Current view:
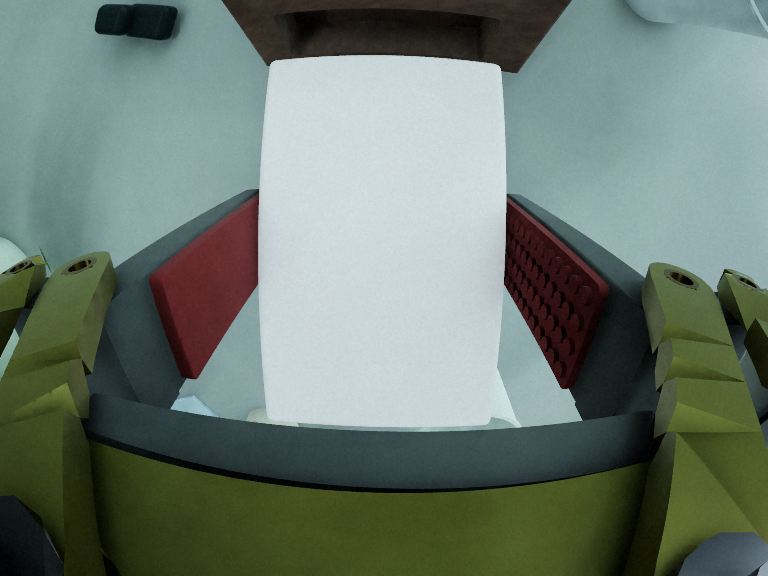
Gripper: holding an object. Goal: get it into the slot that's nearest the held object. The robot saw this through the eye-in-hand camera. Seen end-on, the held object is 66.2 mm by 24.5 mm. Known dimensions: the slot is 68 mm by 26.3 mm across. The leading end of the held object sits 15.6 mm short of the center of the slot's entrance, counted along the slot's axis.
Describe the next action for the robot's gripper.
It's lined up and straight, so slide it straight in.
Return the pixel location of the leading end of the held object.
[385, 72]
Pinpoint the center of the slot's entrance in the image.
[386, 32]
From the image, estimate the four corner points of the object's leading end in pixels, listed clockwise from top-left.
[269, 58], [502, 62], [481, 94], [289, 91]
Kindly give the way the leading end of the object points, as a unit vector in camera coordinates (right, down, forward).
[0.02, -0.99, -0.12]
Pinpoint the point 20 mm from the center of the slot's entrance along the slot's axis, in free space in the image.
[384, 83]
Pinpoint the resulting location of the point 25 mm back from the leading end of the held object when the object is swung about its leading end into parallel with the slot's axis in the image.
[382, 146]
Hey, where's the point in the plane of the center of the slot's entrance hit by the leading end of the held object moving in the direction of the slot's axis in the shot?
[386, 33]
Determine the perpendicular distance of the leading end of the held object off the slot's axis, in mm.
0 mm
